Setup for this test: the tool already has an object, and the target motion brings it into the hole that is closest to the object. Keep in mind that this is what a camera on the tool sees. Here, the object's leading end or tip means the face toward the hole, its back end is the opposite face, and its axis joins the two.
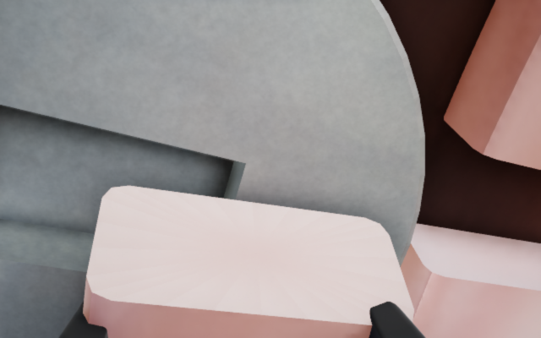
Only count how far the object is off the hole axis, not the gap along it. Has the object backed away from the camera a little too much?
Yes
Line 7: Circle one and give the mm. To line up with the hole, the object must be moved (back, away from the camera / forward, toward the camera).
Forward, toward the camera, 3 mm
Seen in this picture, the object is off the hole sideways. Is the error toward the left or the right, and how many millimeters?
Toward the right, 21 mm
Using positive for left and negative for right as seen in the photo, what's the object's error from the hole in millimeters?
-21 mm
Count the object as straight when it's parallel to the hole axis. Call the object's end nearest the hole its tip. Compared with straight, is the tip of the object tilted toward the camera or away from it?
The tip is tilted 13° toward the camera.
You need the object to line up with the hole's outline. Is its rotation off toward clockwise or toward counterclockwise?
It's off toward counterclockwise.
